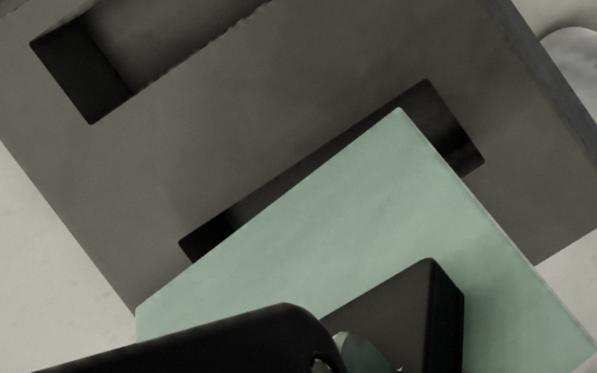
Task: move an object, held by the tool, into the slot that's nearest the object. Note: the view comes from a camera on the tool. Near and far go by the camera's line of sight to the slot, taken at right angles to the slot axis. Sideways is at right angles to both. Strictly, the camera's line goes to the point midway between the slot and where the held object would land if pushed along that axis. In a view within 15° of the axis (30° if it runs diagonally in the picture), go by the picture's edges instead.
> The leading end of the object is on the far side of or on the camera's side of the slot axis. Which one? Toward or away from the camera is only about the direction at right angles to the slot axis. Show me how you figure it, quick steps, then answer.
Leading end at (298, 242), slot at (328, 202)
Gap along the axis ≈ 19.4 mm
Pushed straight in, it lands at (317, 209)
Its miss has a component of 11.3 px away from the camera
Scale that way ≈ 4.39 px/mm
Offset = 11.3 / 4.39 = 2.6 mm
Answer: far side

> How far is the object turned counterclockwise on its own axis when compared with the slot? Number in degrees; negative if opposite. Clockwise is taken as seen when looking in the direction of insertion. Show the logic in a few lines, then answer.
Across its leading end, its midline runs from (166, 344) to (427, 142)
Matched to the slot, that would run from (165, 343) to (428, 144)
So it's rolled about 1° counterclockwise
Answer: 1

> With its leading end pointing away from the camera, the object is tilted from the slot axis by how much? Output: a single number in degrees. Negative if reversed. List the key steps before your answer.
Leading end at (298, 242)
30 mm back along its center line: (316, 298)
If it were straight, that would be at (262, 305)
The difference has a component of 28.6 px towards the camera
At about 5.22 px/mm, that's 28.6 / 5.22 = 5.5 mm
Its tail end leans asin(5.5 / 30) = 11° that way, so its leading end points away from the camera
Answer: 11

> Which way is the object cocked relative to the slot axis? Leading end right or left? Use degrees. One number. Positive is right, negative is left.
-15
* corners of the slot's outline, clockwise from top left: (176, 242), (426, 76), (486, 162), (236, 321)
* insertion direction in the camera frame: [0.09, -0.21, 0.97]
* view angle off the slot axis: 22°
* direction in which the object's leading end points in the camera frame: [-0.22, -0.17, 0.96]
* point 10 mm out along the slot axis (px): (319, 219)
